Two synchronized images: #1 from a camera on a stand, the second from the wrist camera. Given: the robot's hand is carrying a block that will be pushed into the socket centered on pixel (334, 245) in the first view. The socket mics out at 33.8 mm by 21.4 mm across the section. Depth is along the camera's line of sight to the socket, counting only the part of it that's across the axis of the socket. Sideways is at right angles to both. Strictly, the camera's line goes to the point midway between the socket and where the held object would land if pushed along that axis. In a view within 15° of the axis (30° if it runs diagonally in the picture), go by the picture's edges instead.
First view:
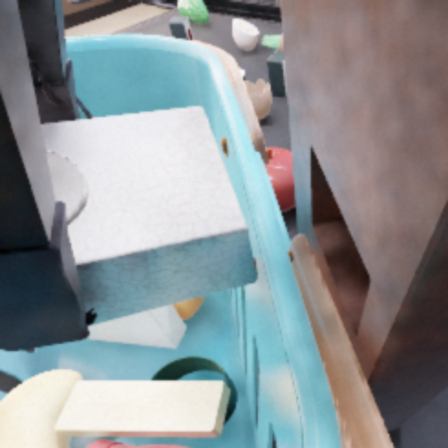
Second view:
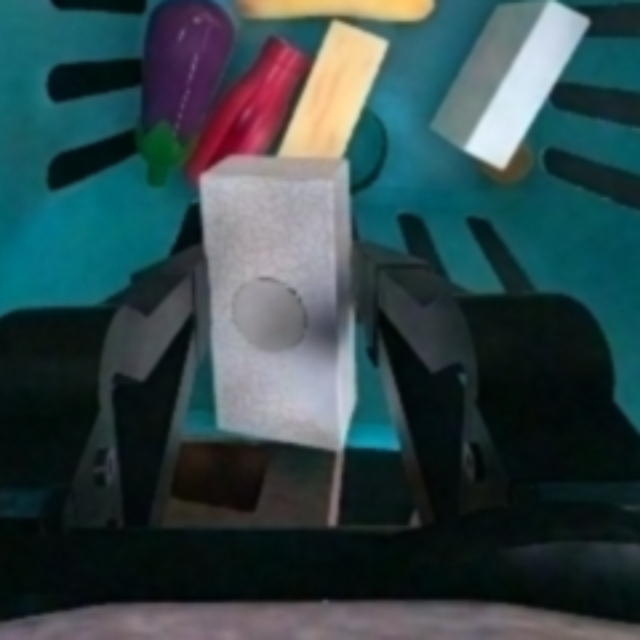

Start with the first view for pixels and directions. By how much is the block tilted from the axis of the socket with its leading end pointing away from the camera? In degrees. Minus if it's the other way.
4

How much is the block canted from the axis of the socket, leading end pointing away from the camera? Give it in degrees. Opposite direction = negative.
4

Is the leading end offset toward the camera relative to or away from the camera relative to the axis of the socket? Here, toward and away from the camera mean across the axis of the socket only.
Away

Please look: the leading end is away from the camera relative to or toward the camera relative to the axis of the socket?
Away

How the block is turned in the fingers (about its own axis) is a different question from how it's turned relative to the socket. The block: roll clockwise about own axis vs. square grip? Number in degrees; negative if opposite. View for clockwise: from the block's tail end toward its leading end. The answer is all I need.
17

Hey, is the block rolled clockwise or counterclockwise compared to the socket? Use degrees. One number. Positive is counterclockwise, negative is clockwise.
-7

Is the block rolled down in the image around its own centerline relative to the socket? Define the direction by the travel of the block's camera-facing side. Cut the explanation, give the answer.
Yes
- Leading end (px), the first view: (232, 200)
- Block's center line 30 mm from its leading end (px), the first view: (88, 227)
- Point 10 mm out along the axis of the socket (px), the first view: (287, 256)
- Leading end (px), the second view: (288, 414)
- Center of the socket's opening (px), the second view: (202, 471)
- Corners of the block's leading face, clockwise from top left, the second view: (243, 382), (356, 400), (342, 453), (215, 430)
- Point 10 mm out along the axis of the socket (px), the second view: (202, 437)
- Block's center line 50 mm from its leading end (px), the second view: (279, 236)
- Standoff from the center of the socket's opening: 17 mm
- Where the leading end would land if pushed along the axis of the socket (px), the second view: (286, 474)
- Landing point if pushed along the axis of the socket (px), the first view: (304, 187)
